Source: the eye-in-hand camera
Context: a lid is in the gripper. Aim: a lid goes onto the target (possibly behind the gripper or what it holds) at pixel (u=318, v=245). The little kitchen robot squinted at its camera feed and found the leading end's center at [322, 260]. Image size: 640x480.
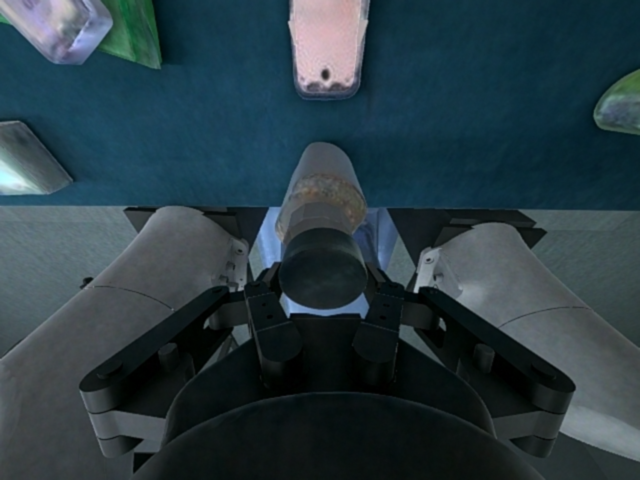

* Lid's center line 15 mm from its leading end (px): [323, 273]
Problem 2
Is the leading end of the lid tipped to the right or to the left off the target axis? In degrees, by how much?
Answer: 0 degrees
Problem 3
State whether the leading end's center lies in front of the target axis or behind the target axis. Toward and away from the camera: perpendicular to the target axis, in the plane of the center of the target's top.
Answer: Behind
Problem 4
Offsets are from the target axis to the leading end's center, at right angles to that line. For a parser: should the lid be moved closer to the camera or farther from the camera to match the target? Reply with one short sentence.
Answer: It should be moved closer to the camera.
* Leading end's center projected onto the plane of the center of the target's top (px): [322, 254]
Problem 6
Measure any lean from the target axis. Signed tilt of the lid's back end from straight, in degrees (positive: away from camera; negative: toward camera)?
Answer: -4°
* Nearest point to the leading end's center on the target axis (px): [318, 250]
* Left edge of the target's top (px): [283, 244]
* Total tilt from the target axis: 4 degrees
